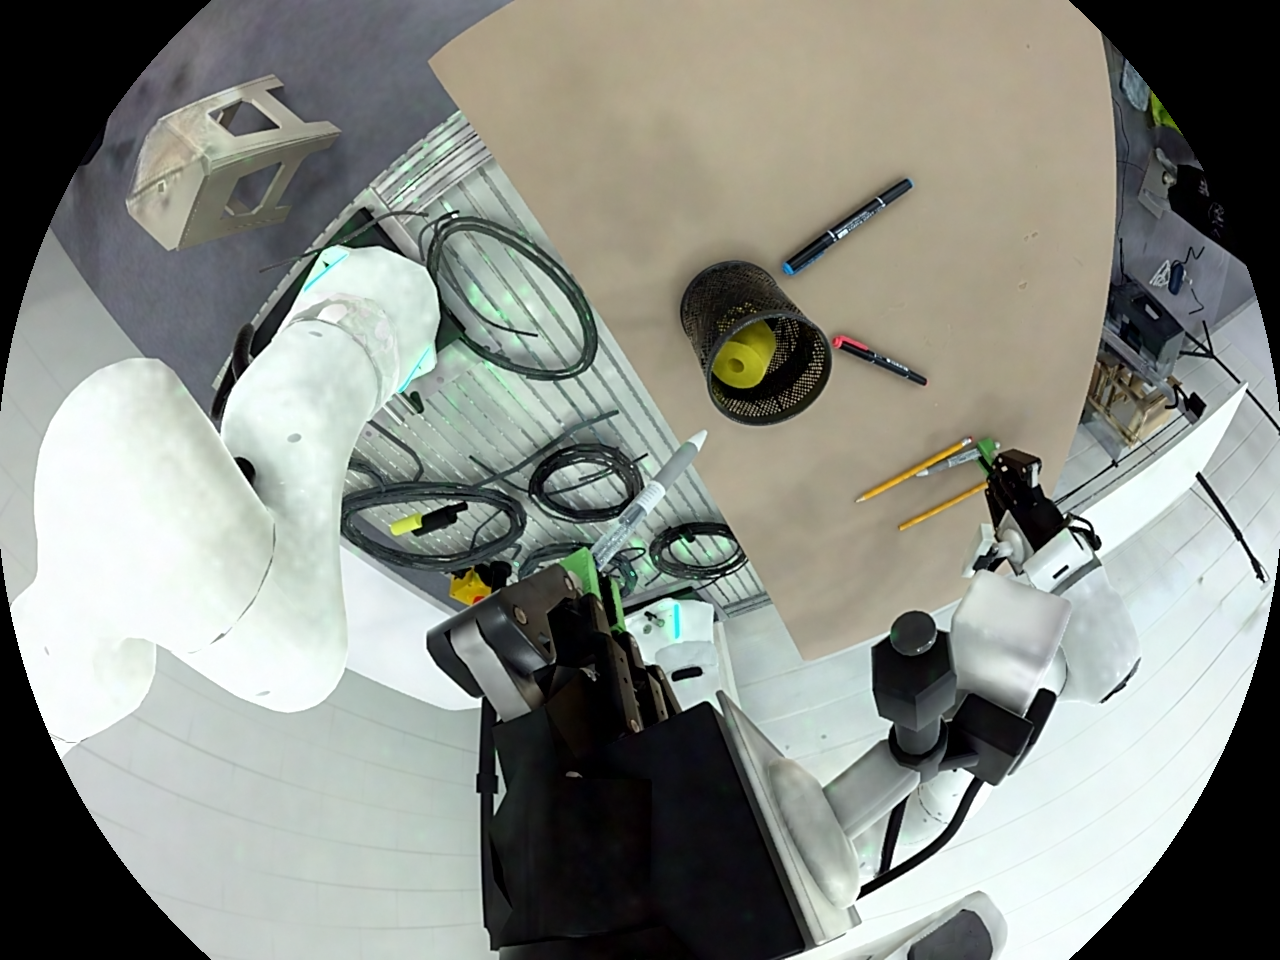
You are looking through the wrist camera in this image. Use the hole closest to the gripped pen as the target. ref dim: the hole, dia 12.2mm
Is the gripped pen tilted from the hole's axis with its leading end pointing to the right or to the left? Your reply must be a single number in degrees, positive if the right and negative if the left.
+9.0

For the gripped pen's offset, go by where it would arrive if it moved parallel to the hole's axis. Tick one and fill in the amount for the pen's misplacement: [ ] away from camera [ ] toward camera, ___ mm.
Away from camera, 3.7 mm

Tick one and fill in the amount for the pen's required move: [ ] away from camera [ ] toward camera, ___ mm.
Toward camera, 3.7 mm

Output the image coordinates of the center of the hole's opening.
[735, 365]

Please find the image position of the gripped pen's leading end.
[704, 431]

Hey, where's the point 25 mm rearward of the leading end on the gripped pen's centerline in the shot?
[682, 457]

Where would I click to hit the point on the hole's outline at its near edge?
[738, 359]

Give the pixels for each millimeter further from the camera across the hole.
1.1

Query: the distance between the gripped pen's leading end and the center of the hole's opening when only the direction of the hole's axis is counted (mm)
61.2

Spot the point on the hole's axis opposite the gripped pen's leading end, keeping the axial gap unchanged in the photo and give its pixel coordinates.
[702, 426]

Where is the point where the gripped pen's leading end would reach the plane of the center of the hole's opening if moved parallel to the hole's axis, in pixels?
[737, 371]
